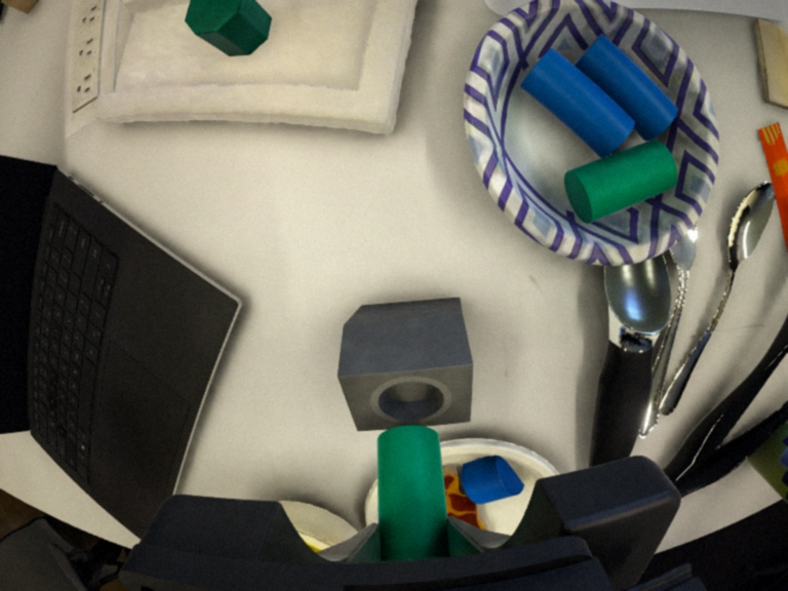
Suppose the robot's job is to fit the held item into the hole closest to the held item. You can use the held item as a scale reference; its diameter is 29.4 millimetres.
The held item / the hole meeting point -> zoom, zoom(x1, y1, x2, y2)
zoom(280, 310, 540, 570)
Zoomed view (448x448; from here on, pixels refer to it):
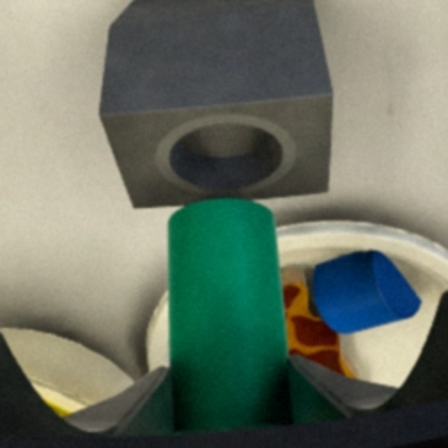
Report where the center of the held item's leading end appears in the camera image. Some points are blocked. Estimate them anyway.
[221, 221]
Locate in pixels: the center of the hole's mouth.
[226, 158]
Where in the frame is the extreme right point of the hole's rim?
[283, 155]
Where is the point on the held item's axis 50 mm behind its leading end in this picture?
[231, 398]
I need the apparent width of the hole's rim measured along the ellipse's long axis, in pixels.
114 px
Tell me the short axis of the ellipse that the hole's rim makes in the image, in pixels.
66 px
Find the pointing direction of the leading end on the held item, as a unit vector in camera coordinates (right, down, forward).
[-0.03, -0.69, 0.73]
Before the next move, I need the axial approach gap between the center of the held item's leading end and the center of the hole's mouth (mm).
13.9 mm
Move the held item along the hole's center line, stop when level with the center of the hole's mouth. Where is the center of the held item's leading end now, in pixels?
[219, 180]
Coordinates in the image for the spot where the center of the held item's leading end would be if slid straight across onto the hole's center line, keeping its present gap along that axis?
[228, 200]
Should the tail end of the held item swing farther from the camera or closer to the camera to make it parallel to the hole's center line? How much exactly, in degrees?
Closer, 5 deg
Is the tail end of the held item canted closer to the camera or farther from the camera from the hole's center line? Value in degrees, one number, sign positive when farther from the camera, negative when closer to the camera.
5
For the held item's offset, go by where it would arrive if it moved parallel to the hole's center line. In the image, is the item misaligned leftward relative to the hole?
Yes
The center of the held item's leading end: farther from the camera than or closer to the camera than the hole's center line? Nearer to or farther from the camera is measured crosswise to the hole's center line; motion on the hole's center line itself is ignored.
Farther
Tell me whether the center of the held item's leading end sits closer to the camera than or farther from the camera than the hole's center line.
Farther
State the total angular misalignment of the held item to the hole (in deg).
5 deg
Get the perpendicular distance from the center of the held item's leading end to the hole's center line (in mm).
11.1 mm
